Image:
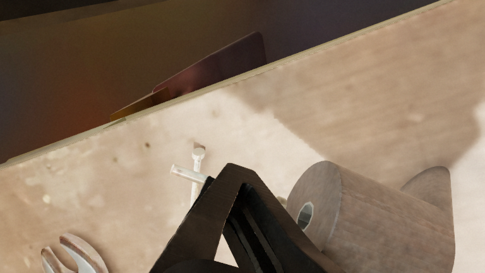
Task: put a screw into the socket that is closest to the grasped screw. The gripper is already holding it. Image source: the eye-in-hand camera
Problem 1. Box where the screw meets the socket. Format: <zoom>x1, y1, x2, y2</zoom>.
<zoom>250, 173, 350, 273</zoom>
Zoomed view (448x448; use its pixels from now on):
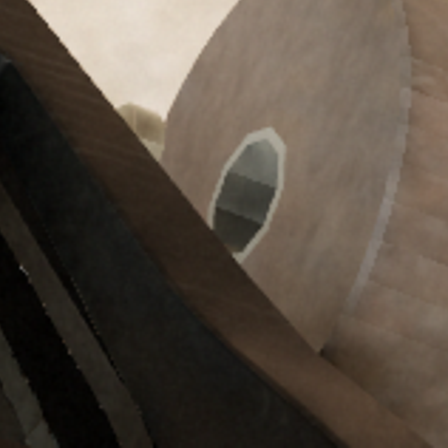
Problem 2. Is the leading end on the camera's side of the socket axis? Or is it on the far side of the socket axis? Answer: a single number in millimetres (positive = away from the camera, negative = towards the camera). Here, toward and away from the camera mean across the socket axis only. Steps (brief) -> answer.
Leading end at [146, 154], socket at [244, 197]
Gap along the axis ≈ 11.5 mm
Pushed straight in, it lands at [276, 203]
Its miss has a component of 31.5 px towards the camera
Scale that way ≈ 5.57 px/mm
Offset = 31.5 / 5.57 = 5.7 mm
Final answer: -5.7
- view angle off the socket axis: 65°
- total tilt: 2°
